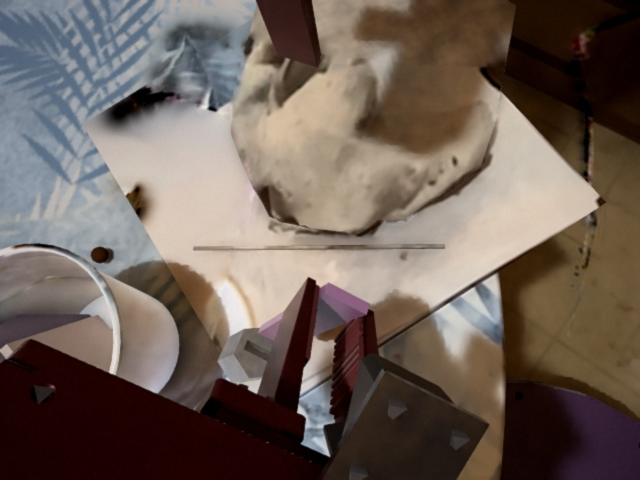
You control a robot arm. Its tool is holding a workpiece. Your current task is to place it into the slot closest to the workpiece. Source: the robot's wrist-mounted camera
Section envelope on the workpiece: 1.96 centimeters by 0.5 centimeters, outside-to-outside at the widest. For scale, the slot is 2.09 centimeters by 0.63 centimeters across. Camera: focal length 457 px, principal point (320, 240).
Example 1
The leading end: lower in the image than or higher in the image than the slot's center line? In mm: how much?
5.5 mm higher
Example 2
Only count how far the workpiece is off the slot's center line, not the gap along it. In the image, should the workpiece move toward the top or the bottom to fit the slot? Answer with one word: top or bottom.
bottom
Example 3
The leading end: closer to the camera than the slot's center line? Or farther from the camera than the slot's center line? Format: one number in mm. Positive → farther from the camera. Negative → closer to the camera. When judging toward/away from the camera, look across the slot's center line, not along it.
3.6
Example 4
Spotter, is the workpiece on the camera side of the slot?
No
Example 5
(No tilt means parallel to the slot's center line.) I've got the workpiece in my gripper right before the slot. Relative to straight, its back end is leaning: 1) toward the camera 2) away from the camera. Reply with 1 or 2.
1
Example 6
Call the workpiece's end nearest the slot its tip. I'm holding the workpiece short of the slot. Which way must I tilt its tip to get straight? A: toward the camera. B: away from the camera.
A
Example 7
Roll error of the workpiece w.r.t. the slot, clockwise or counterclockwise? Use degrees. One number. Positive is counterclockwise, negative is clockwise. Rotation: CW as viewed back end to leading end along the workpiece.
1
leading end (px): (274, 336)
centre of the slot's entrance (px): (260, 352)
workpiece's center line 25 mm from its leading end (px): (287, 329)
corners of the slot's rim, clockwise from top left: (247, 339), (276, 354), (272, 363), (243, 349)
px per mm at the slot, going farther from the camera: 1.5
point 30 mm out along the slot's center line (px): (278, 344)
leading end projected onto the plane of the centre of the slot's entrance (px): (261, 341)
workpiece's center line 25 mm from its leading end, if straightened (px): (291, 328)
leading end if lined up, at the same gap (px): (272, 347)
